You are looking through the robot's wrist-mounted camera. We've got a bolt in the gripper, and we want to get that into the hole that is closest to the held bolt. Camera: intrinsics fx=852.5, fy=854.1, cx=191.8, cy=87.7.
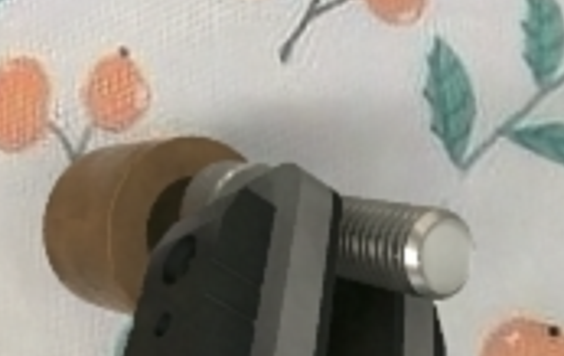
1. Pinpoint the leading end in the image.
(223, 211)
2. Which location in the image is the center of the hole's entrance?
(196, 231)
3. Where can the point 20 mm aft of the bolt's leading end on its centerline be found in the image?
(292, 225)
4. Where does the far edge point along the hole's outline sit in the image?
(243, 234)
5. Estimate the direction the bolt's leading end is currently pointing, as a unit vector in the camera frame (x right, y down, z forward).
[-0.44, 0.04, 0.90]
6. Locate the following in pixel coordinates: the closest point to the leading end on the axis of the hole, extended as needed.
(268, 237)
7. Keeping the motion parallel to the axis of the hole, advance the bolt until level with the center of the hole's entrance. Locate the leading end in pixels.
(155, 209)
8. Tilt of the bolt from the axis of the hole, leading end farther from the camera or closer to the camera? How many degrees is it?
2.5° farther
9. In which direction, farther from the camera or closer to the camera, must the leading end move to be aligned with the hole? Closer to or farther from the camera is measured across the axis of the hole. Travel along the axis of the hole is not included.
Farther
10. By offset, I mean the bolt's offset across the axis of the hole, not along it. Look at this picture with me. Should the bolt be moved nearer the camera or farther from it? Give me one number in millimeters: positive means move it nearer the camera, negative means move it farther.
-8.8 mm
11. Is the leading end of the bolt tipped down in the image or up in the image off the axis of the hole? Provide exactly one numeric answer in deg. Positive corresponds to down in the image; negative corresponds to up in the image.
-4.4
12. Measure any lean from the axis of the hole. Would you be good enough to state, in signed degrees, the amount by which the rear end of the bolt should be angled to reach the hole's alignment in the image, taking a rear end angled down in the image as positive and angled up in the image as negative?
-4.4°
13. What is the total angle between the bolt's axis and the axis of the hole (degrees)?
5.1
